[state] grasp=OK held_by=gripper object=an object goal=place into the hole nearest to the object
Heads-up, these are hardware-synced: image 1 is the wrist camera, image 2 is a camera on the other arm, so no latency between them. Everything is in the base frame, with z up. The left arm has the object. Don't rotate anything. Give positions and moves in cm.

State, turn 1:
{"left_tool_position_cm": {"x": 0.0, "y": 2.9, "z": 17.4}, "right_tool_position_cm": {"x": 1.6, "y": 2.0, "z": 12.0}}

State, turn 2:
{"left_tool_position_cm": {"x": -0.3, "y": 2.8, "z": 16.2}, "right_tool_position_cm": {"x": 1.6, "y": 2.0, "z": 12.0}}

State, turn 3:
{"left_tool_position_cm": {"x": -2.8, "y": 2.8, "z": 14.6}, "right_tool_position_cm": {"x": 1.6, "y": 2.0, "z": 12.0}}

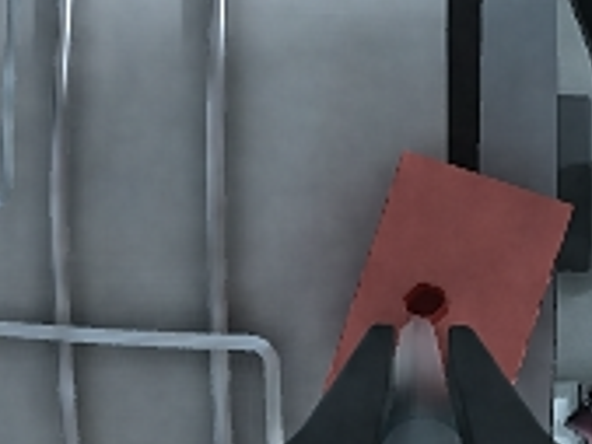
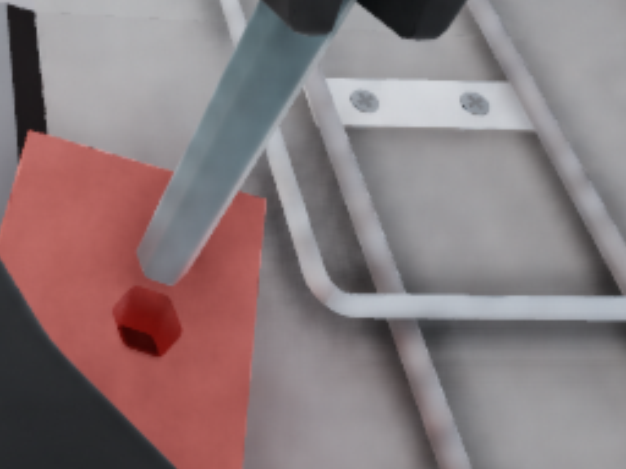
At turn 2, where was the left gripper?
{"x": -0.3, "y": 2.8, "z": 16.2}

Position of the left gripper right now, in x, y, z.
{"x": -2.8, "y": 2.8, "z": 14.6}
